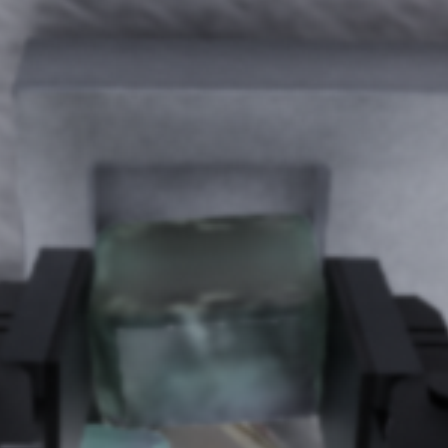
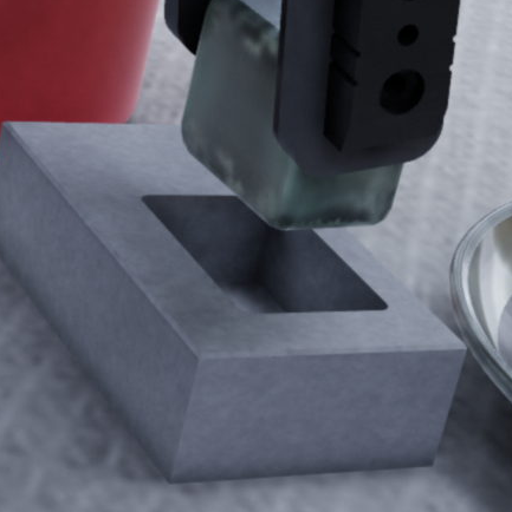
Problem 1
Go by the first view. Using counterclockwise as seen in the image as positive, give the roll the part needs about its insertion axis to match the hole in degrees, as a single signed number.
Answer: -4.9
